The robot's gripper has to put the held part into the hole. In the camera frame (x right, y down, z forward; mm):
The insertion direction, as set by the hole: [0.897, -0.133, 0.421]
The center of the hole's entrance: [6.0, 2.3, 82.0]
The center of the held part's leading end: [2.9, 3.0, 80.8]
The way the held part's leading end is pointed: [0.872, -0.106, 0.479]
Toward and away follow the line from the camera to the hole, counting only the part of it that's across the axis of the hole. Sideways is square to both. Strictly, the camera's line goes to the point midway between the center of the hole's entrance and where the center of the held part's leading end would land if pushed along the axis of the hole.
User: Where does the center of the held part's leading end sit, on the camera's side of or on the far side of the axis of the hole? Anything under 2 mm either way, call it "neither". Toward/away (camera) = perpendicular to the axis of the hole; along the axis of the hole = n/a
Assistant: neither

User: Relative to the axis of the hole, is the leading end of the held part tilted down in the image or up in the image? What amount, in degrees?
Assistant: Down, 1.2°

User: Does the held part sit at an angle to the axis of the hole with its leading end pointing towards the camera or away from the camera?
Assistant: Away
